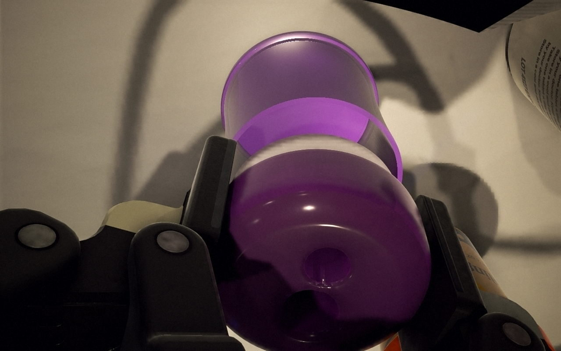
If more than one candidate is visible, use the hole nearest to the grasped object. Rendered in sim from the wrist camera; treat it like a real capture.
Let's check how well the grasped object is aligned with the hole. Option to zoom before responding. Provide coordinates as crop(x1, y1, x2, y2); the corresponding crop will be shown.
crop(200, 60, 490, 350)
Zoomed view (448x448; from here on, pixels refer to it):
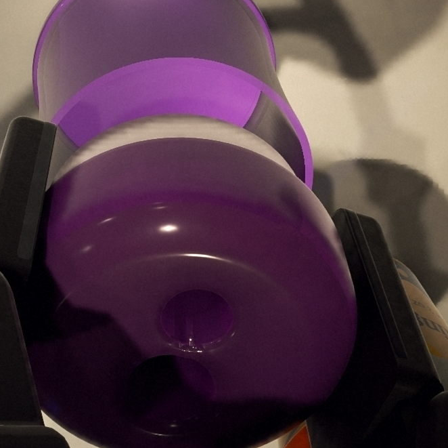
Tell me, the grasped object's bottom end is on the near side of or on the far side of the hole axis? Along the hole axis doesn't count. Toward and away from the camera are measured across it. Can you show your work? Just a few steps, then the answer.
Leading end at [174, 231], hole at [171, 188]
Gap along the axis ≈ 6.4 mm
Pushed straight in, it lands at [170, 208]
Its miss has a component of 19.8 px to the far side
Scale that way ≈ 5.44 px/mm
Offset = 19.8 / 5.44 = 3.6 mm
So: far side
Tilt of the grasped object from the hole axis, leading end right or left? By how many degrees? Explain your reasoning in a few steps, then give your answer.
Leading end at [174, 231]
20 mm back along its center line: [178, 319]
If it were straight, that would be at [187, 318]
The difference has a component of 9.1 px left
At about 7.63 px/mm, that's 9.1 / 7.63 = 1.2 mm
Its rear end leans asin(1.2 / 20) = 3° that way, so its leading end points right
So: 3° right
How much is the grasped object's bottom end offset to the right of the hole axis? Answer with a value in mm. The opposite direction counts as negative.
-0.7
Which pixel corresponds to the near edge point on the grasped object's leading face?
[156, 114]
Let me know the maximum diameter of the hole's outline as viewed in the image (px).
268
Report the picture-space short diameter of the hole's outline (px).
226
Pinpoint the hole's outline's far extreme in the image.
[187, 292]
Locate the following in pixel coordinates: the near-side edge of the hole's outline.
[153, 66]
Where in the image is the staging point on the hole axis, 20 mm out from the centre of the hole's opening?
[184, 266]
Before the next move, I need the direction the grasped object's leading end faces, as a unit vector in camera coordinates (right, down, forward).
[0.02, -0.52, 0.85]
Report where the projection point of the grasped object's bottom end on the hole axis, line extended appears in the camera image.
[175, 210]
